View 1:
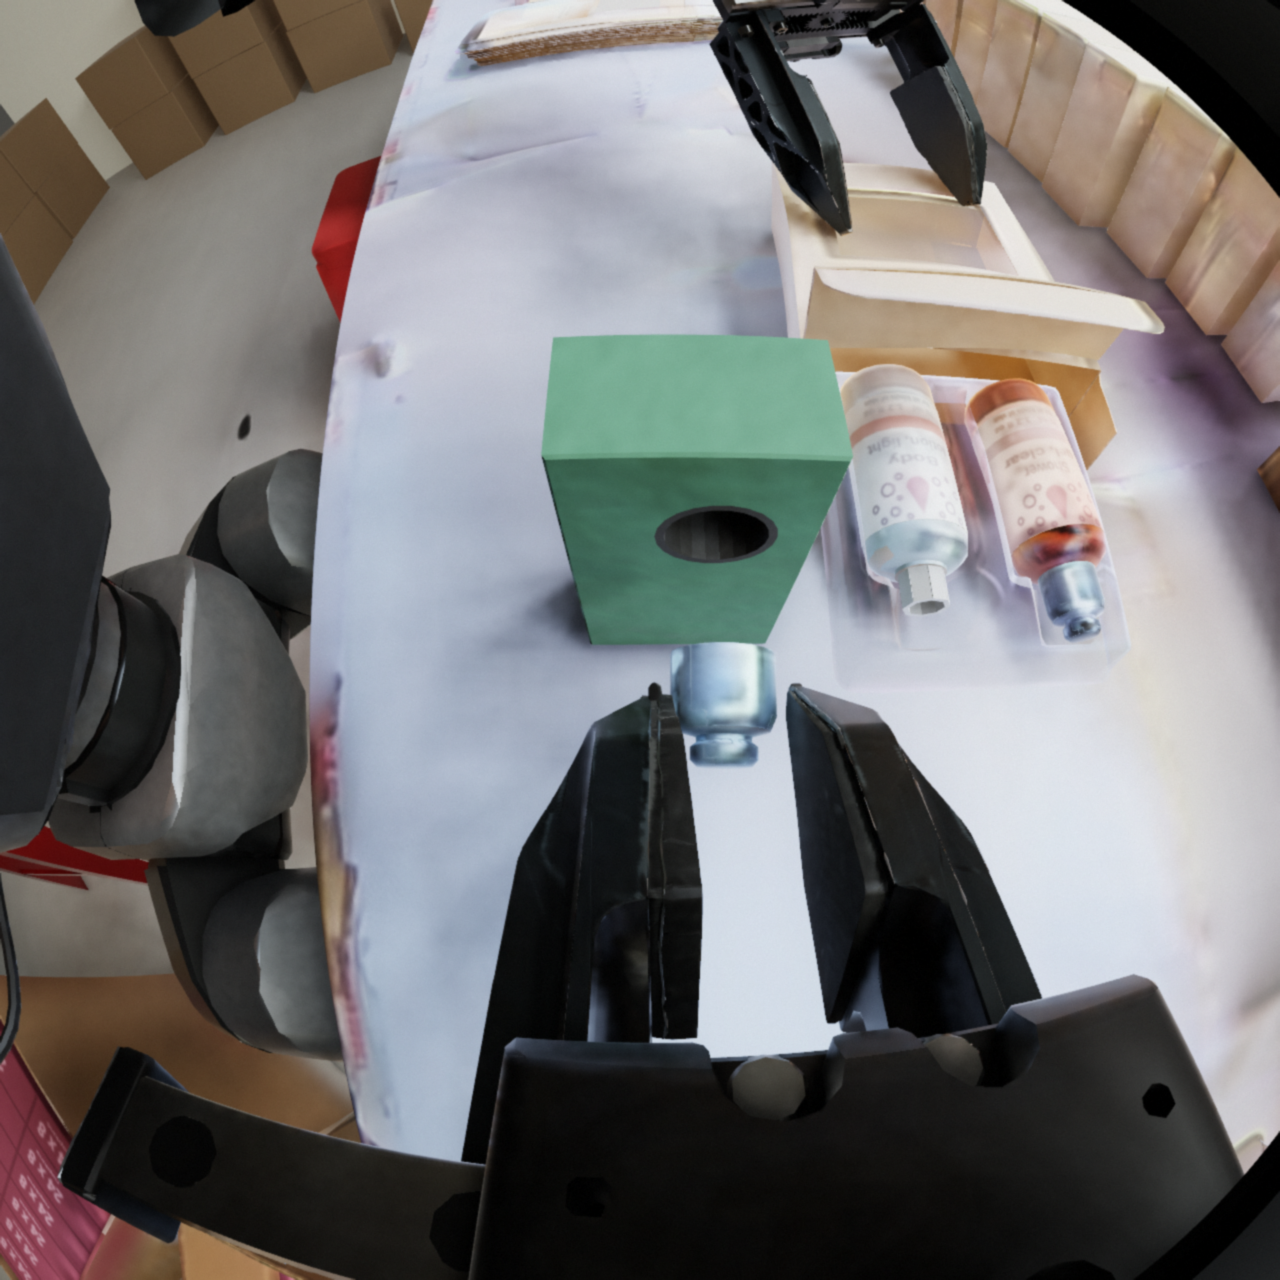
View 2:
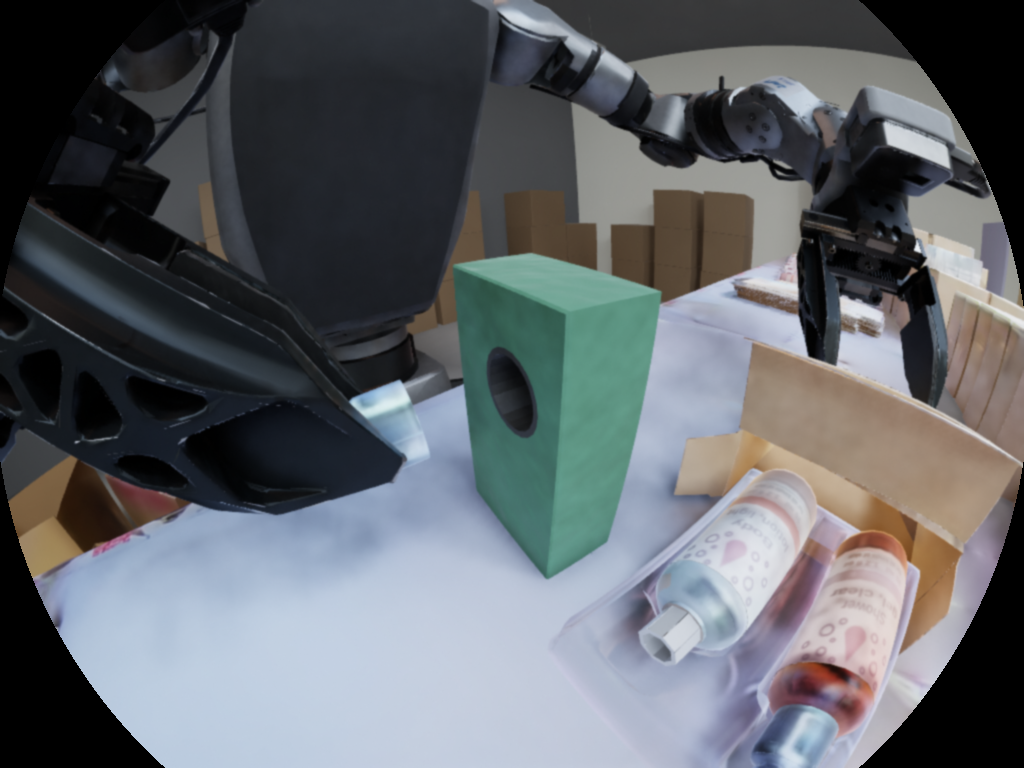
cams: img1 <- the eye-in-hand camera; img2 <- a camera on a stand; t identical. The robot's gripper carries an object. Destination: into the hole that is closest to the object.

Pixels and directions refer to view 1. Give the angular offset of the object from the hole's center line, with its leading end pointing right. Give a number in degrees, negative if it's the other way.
1
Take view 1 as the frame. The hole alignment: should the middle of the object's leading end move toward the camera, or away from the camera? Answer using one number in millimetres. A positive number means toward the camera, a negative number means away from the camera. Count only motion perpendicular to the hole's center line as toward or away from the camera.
-2
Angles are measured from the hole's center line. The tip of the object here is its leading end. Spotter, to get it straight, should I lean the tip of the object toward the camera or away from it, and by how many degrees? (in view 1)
Away from the camera, 4°
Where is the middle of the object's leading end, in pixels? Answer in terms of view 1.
[722, 654]
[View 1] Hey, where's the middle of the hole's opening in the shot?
[716, 536]
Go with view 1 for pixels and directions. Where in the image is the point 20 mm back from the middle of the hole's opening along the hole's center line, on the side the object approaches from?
[721, 642]
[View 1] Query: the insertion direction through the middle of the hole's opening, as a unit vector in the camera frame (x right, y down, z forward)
[0.00, -0.94, 0.33]
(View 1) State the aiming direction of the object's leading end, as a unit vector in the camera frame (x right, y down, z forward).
[0.01, -0.96, 0.27]
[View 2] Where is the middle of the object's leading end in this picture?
[414, 418]
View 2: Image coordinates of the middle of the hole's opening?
[509, 393]
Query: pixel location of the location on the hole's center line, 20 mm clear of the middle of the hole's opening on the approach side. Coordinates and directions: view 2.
[428, 421]
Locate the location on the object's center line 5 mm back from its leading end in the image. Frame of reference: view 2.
[392, 427]
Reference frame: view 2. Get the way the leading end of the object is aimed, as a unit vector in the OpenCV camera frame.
[0.85, -0.34, 0.39]
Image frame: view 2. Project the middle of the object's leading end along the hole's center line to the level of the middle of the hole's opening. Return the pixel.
[509, 386]
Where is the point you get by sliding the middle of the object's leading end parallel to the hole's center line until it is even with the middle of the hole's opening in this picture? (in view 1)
[716, 531]
